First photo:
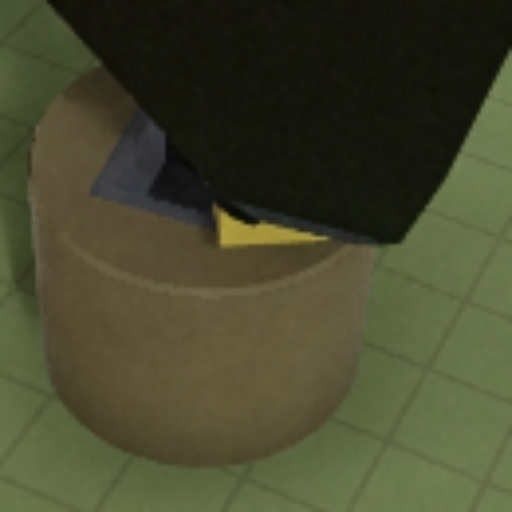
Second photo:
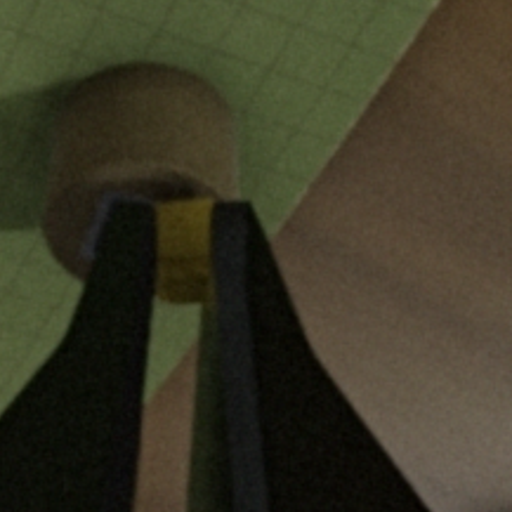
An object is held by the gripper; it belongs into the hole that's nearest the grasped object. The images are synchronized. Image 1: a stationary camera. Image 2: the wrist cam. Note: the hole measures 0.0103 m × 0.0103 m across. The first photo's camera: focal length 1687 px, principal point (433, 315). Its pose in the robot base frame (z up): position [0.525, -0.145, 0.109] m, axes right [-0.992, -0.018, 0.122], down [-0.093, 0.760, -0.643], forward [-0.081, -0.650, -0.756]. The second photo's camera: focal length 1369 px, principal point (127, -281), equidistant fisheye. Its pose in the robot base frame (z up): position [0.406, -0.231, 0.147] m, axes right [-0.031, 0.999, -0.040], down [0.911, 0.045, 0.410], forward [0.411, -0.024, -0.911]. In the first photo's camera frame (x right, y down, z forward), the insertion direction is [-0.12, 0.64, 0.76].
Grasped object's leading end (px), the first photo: (271, 200)
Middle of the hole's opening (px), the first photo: (209, 157)
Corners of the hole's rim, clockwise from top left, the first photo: (166, 92), (301, 129), (255, 227), (112, 186)
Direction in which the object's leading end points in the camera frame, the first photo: [-0.13, 0.65, 0.75]
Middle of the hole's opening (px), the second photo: (140, 234)
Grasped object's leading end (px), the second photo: (187, 222)
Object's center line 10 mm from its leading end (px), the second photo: (186, 281)
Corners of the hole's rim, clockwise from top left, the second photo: (111, 198), (191, 216), (168, 268), (90, 252)
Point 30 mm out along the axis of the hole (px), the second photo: (131, 422)
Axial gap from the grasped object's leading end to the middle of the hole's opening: 0.0022 m
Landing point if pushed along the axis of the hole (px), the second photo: (187, 210)
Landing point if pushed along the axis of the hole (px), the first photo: (269, 222)
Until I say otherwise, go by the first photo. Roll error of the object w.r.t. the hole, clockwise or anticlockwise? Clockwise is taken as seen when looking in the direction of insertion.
Anticlockwise
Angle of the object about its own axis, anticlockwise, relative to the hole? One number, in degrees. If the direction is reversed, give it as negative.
26
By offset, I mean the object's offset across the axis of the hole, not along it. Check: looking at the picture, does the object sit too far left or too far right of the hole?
Too far right
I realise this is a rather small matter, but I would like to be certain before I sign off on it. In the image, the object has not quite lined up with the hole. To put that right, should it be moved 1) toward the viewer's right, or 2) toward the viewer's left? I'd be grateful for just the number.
2
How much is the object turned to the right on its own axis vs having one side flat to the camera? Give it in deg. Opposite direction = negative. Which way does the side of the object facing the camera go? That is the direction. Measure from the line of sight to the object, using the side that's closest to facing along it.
11
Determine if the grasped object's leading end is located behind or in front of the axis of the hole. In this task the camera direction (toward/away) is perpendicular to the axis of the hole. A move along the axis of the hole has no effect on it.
In front
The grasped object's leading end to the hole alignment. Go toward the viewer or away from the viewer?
Away
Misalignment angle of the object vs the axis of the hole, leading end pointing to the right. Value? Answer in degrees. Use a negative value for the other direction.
0
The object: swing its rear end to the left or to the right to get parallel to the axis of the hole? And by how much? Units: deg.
0°
